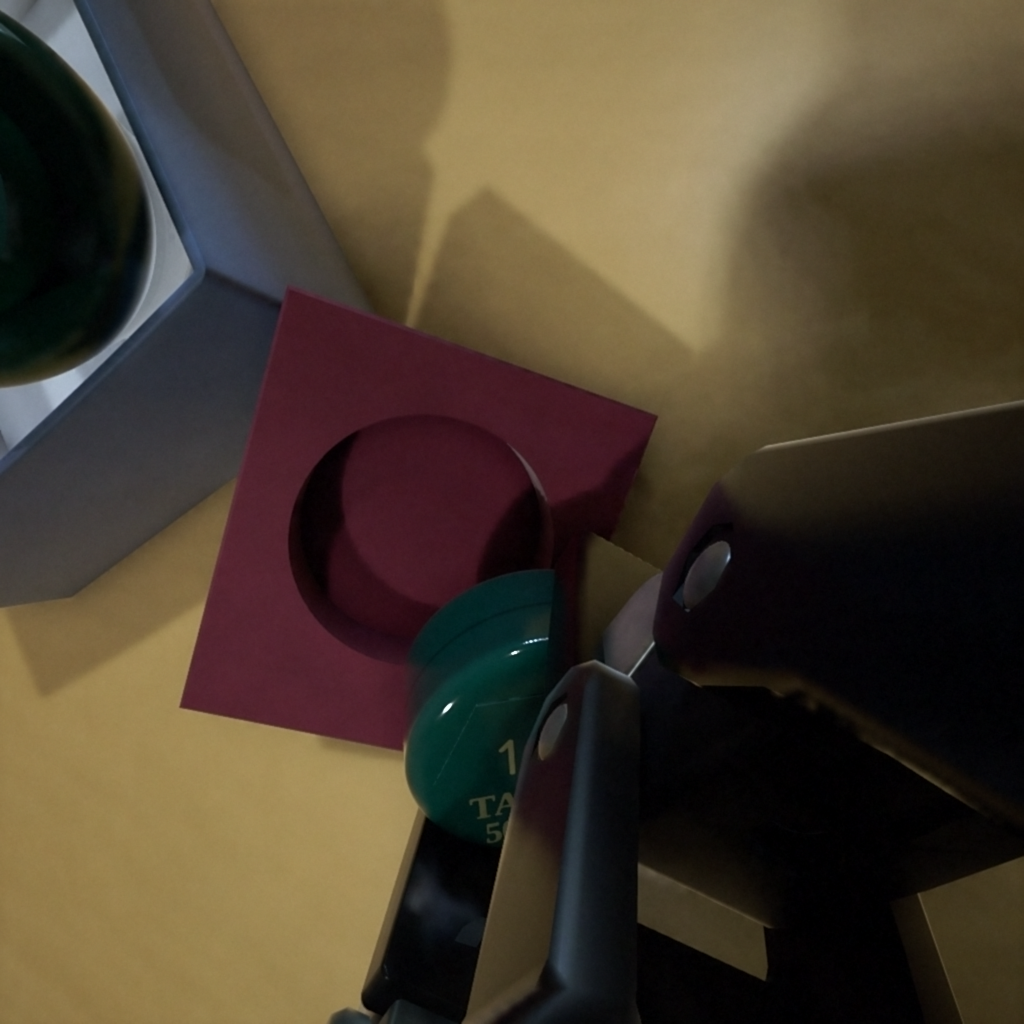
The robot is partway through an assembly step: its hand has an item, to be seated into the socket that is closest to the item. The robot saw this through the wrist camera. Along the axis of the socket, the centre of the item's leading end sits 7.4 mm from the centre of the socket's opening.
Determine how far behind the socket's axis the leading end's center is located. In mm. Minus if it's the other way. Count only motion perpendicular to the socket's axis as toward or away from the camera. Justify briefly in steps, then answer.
Leading end at (526, 670), socket at (425, 546)
Gap along the axis ≈ 7.4 mm
Pushed straight in, it lands at (518, 649)
Its miss has a component of 124.1 px away from the viewer
Scale that way ≈ 5.58 px/mm
Offset = 124.1 / 5.58 = 22.2 mm
Answer: 22.2
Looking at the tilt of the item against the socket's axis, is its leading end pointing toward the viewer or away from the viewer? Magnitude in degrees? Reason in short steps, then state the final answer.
If it were straight, the item would be seen about 30° from end-on
It's seen about 44° from end-on
Its rear end leans 44 - 30 = 14° away from the viewer, so its leading end points toward the viewer
Answer: Toward, 14°
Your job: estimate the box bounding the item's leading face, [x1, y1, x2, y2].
[401, 566, 643, 758]
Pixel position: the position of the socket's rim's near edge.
(389, 418)
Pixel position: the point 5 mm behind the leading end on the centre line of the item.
(533, 692)
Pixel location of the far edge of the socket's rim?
(457, 661)
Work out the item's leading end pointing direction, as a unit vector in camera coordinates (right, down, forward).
[-0.19, -0.46, 0.87]
